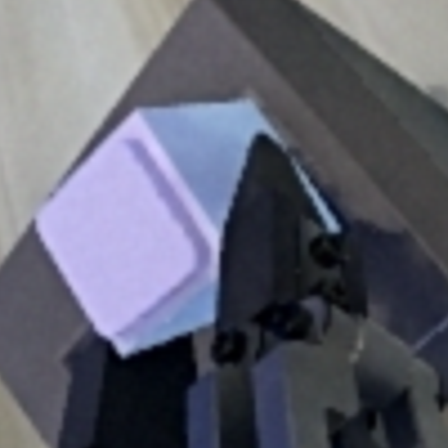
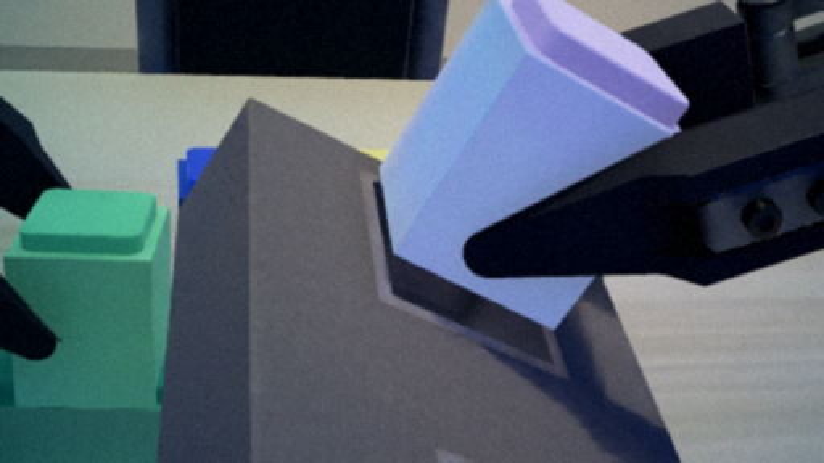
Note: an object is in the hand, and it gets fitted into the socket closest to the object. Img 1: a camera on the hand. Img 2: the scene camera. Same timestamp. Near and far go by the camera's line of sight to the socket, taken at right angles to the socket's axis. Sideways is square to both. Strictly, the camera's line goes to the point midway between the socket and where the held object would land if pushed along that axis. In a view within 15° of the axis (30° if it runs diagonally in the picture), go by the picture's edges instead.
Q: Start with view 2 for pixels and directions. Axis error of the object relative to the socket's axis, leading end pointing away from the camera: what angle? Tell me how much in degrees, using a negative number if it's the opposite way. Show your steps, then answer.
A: If it were straight, the object would be seen about 65° from end-on
It's seen about 69° from end-on
Its back end leans 69 - 65 = 4° away from the camera, so its leading end points towards the camera
Final answer: -4
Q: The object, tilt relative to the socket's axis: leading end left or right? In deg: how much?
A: 4° right
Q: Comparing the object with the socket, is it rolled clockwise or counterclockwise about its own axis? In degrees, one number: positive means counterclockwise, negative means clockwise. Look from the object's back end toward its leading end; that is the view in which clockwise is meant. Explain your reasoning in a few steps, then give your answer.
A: Across its leading end, its midline runs from (384, 207) to (536, 281)
Matched to the socket, that would run from (385, 211) to (534, 277)
So it's rolled about 5° clockwise
Final answer: -5
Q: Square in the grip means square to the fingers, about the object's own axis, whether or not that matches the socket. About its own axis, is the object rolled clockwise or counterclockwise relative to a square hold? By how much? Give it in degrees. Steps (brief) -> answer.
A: Across its leading end, its midline runs from (384, 207) to (536, 281)
Square in the fingers, that would run from (385, 208) to (535, 280)
So it's rolled about 1° clockwise
Final answer: 1° clockwise
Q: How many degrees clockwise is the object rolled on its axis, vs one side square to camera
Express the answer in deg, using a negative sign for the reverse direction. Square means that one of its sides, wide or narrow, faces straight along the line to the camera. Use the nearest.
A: -23
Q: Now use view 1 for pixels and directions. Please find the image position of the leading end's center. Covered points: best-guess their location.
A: (243, 209)
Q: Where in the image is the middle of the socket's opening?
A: (253, 217)
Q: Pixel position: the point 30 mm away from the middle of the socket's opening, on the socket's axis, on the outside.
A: (163, 250)
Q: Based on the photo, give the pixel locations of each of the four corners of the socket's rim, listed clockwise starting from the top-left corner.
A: (249, 104), (354, 228), (256, 325), (164, 207)
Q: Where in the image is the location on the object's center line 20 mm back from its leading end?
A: (187, 222)
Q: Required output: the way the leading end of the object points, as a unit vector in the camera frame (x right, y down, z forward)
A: [0.61, -0.10, 0.79]
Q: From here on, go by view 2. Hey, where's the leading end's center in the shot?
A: (462, 245)
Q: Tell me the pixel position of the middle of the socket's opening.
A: (460, 269)
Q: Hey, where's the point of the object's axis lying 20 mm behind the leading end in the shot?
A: (526, 154)
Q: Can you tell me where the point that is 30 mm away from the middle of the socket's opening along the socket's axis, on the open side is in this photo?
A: (564, 141)
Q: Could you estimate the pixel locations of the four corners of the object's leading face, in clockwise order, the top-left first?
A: (378, 167), (519, 238), (554, 331), (392, 254)
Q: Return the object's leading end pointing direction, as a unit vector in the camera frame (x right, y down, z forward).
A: [-0.52, 0.77, 0.37]
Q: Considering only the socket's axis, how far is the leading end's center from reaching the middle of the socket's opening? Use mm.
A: 3.6 mm
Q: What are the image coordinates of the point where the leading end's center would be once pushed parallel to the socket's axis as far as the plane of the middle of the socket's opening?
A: (450, 260)
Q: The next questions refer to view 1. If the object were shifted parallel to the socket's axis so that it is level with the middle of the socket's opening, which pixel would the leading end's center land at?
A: (253, 205)
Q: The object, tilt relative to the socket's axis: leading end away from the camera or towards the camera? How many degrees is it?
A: 4° away
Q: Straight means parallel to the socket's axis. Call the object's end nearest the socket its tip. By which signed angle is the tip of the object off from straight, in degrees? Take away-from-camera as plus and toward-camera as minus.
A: +4°
